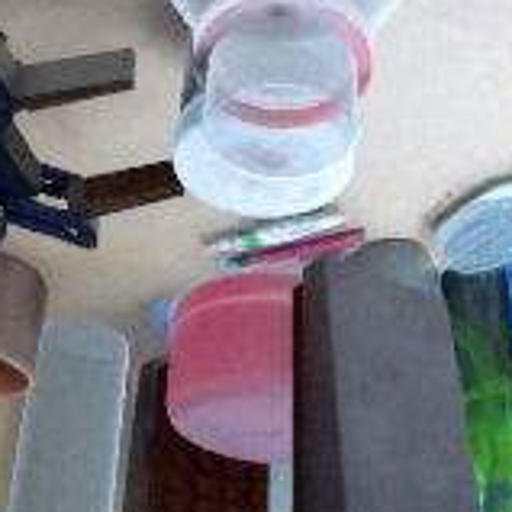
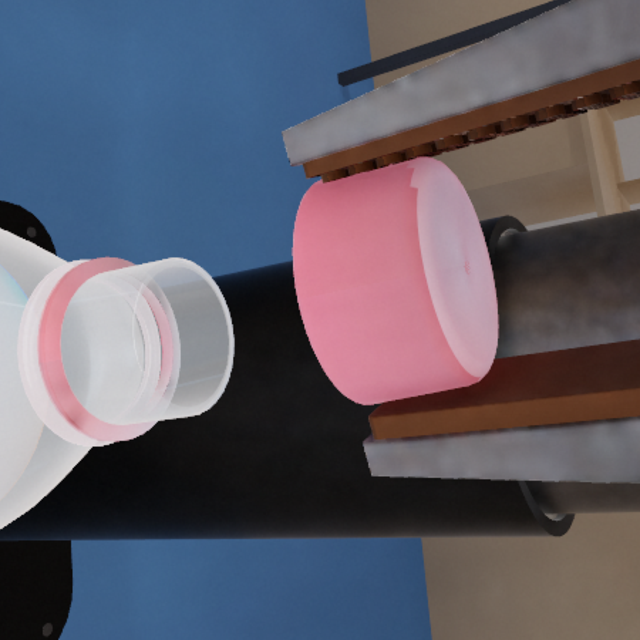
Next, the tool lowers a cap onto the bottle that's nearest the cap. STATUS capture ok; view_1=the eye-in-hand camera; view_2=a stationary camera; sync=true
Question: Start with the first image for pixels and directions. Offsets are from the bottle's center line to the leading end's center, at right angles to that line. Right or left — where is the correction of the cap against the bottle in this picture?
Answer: Left
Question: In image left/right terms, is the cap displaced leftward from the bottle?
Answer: No
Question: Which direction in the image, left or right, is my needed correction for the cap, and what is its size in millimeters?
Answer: Left, 0.8 mm
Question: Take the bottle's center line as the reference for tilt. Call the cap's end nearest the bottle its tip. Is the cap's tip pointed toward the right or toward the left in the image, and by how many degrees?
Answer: Toward the right, 3°
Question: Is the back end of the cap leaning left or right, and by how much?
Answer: Left, 3°
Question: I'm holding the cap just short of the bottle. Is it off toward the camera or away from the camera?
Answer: It's off away from the camera.
